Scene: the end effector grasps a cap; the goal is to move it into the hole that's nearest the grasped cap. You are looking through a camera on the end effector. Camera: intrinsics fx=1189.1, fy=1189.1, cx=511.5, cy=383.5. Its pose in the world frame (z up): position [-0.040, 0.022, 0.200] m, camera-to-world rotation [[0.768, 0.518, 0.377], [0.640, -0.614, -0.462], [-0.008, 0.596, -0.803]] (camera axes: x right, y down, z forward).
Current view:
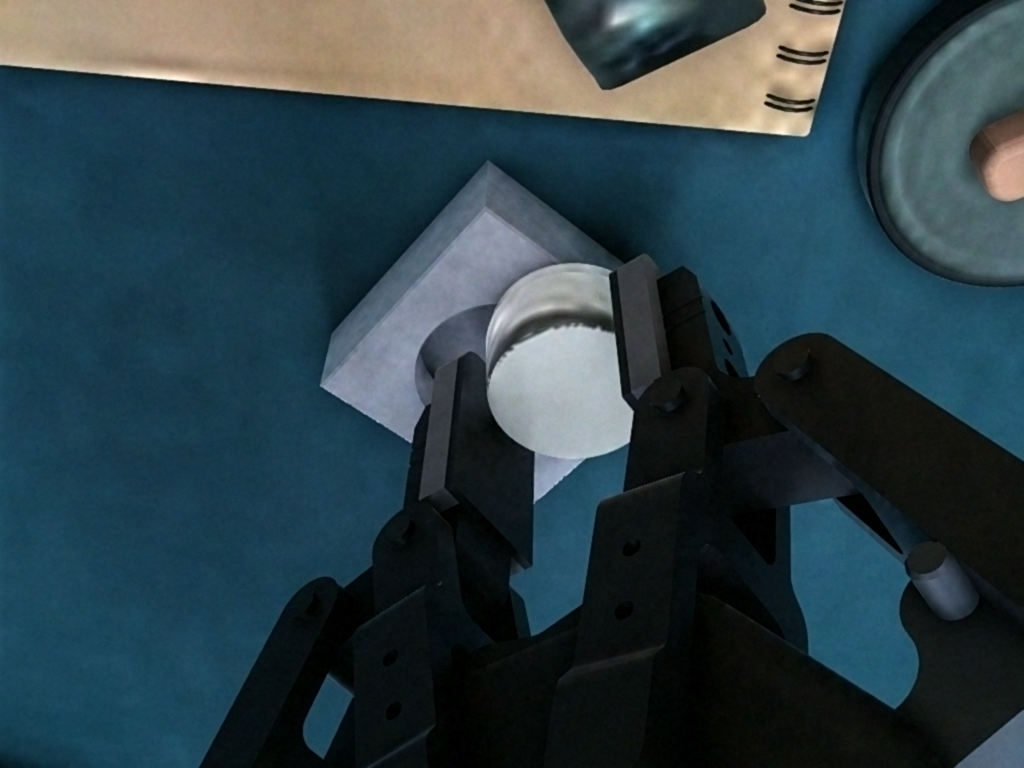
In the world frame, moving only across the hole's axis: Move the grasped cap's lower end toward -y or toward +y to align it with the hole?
-y
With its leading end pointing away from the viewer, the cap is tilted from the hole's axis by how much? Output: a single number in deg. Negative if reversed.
0
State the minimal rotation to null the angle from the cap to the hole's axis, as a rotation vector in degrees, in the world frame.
[-1, 0, 0]
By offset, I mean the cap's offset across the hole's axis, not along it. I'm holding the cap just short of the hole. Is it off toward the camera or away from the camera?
It's off toward the camera.
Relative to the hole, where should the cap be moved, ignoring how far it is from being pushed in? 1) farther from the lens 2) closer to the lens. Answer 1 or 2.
1
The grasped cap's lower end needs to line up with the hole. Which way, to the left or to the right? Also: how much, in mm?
left, 13.1 mm
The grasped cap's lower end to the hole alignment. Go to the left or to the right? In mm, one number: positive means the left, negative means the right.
13.1
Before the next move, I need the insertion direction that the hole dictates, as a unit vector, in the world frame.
[0.00, 0.00, -1.00]
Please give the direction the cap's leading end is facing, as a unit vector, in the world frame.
[0.00, 0.01, -1.00]
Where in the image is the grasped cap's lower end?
(571, 332)
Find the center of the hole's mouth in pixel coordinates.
(502, 377)
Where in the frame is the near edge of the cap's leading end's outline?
(572, 261)
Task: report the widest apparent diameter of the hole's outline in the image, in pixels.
175 px
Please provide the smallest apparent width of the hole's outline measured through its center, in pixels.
141 px
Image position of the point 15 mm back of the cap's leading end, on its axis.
(573, 381)
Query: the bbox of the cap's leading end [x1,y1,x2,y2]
[490, 262, 653, 396]
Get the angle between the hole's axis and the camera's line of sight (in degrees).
36 degrees
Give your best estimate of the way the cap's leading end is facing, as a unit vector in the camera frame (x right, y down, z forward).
[0.02, -0.60, 0.80]
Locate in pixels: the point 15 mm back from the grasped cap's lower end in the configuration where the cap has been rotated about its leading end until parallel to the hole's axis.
(574, 380)
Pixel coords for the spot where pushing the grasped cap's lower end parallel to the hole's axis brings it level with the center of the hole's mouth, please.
(571, 328)
